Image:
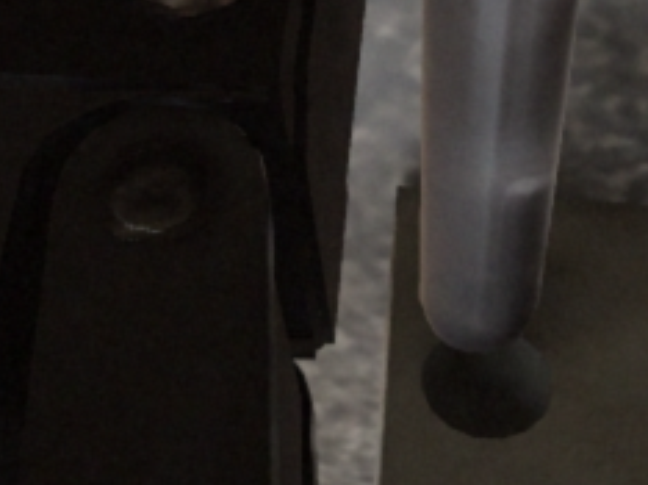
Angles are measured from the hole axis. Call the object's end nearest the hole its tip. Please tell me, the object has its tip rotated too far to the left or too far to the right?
Too far to the right.

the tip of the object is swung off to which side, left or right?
right

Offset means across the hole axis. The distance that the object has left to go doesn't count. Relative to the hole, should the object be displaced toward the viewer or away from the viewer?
Toward the viewer

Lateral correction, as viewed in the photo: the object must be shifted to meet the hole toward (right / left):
Right
